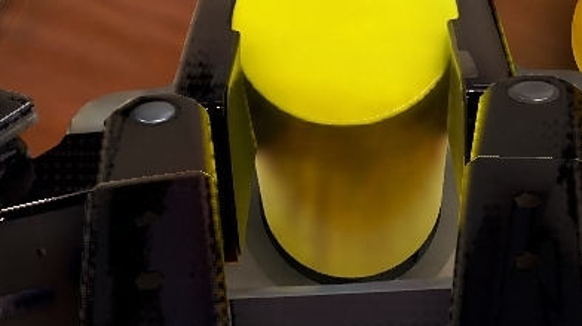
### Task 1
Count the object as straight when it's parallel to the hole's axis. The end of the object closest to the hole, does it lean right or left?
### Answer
It leans right.
